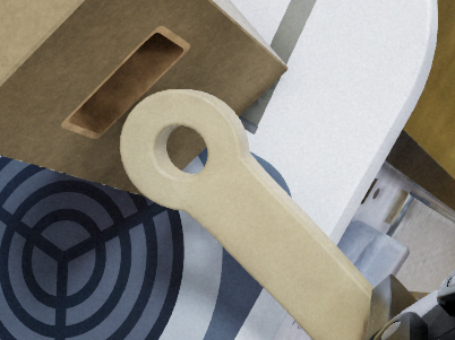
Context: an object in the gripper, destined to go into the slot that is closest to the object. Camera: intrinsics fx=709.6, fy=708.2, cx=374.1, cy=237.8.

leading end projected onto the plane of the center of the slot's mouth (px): (124, 82)
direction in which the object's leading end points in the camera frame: [-0.68, -0.72, -0.13]
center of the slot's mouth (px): (127, 85)
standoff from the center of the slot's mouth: 8.1 mm
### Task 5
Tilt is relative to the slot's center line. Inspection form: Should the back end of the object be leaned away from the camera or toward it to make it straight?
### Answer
The back end should be leaned 21° toward the camera.
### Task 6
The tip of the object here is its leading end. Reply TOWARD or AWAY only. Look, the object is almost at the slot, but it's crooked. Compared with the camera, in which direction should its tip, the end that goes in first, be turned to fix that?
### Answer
AWAY
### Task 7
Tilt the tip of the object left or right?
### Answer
Right
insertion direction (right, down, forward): [-0.62, -0.75, 0.25]
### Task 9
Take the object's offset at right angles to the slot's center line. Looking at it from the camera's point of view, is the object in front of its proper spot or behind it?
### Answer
front
